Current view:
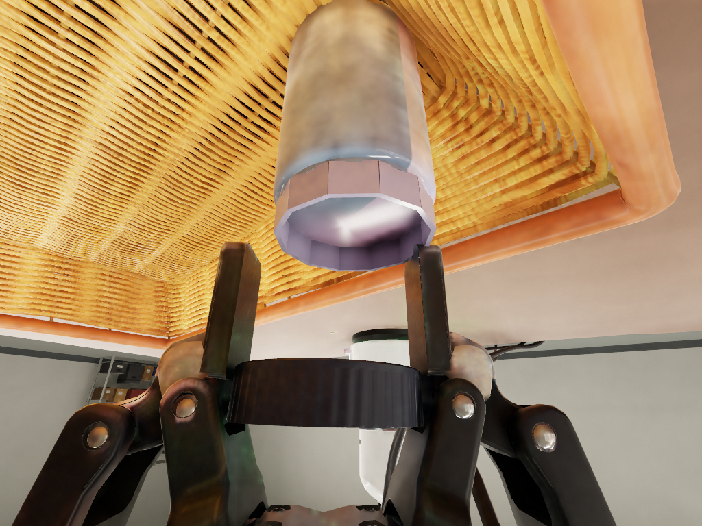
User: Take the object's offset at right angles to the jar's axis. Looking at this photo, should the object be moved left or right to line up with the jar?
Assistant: It should be moved right.

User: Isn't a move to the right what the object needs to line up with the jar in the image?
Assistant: Yes

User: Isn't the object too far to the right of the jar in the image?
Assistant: No

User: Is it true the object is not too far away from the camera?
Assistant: No
